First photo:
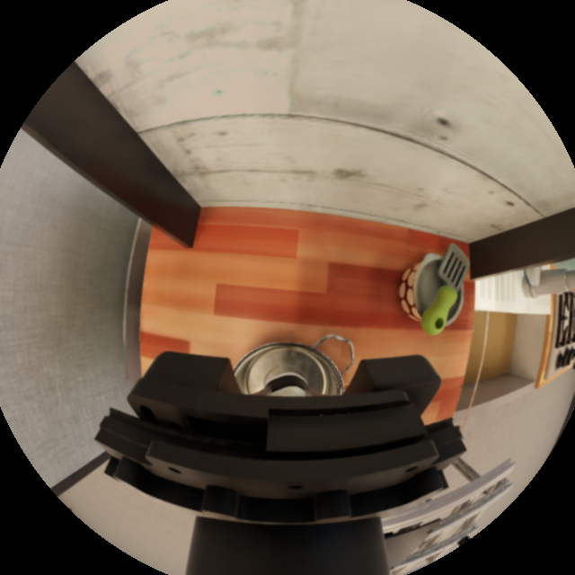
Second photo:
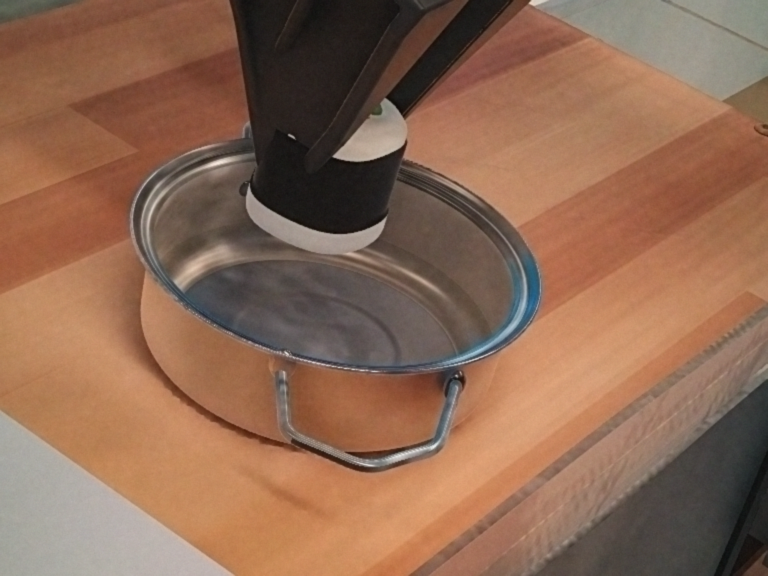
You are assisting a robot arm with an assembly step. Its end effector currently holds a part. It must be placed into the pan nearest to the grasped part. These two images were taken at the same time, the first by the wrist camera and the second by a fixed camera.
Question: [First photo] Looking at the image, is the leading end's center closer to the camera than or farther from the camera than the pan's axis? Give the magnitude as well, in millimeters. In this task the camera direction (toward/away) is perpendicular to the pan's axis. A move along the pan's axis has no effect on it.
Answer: 8.8 mm closer
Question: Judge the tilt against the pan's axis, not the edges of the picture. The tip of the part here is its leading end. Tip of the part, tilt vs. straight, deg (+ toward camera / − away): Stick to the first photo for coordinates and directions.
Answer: 3°
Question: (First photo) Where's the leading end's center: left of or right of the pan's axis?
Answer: right
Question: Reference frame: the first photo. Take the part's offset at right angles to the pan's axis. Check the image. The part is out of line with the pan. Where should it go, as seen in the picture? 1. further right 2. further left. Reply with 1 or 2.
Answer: 2
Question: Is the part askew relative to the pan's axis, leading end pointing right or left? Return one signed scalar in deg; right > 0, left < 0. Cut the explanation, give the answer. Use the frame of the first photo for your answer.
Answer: -1
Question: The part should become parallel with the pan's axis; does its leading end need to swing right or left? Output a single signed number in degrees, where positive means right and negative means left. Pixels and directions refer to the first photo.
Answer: 1
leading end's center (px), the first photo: [286, 390]
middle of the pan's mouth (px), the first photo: [285, 398]
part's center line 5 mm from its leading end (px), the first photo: [286, 393]
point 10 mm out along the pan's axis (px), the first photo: [285, 404]
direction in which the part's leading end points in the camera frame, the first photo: [-0.02, 0.01, 1.00]
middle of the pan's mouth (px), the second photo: [339, 243]
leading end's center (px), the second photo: [313, 215]
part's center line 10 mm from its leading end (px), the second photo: [323, 180]
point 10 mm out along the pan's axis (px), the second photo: [347, 207]
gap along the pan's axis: 3.0 mm
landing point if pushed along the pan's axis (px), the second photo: [311, 226]
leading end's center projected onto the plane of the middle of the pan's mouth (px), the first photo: [286, 389]
